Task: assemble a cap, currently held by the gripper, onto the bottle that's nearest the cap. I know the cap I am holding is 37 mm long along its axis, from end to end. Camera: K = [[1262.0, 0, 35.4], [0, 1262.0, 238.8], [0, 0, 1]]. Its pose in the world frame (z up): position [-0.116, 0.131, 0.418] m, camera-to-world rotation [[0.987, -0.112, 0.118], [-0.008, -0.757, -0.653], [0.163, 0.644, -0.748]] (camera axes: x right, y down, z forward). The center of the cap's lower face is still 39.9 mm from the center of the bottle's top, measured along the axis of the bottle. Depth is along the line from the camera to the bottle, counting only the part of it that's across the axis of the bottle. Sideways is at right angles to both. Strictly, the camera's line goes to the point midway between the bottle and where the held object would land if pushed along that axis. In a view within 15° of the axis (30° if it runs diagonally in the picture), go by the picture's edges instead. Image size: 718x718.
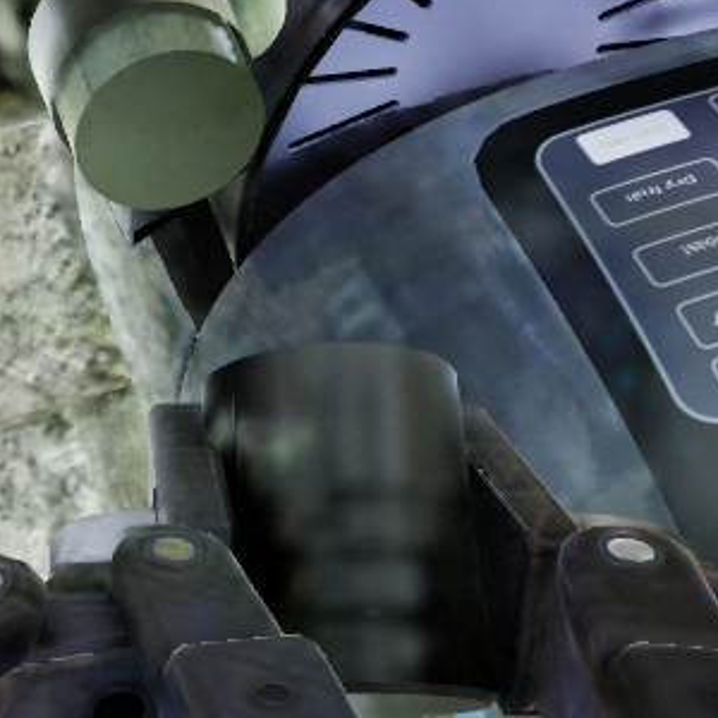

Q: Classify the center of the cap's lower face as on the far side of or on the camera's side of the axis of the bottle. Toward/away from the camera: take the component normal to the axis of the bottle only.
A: far side
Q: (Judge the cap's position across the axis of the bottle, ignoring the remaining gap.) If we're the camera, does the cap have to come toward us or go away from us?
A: toward us
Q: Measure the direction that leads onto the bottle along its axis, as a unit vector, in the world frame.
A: [0.00, 0.00, -1.00]
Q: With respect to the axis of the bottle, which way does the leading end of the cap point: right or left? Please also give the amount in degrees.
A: 18.1 degrees right
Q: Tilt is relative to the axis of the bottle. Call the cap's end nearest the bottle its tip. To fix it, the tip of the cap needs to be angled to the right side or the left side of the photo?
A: It needs to be angled to the left side.
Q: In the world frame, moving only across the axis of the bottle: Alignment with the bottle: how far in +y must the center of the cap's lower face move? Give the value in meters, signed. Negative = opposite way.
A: 0.0112
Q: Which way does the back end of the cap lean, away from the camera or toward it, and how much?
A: Away from the camera, 18.8 degrees.
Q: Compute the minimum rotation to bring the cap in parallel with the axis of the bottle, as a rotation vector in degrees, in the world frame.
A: [-24, 10, 0]
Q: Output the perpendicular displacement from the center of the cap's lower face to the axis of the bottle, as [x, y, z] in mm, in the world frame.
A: [-10.6, 11.2, 0.0]
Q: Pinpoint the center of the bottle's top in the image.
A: (170, 134)
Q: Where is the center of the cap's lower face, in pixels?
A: (326, 386)
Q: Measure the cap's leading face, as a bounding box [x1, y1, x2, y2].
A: [200, 342, 456, 423]
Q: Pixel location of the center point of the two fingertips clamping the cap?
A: (311, 471)
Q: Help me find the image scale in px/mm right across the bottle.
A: 7.2
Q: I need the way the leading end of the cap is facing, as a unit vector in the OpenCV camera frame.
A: [0.02, -0.90, 0.43]
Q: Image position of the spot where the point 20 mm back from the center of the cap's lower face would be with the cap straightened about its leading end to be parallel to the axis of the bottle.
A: (385, 517)
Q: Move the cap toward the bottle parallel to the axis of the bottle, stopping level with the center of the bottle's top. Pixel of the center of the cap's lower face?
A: (235, 188)
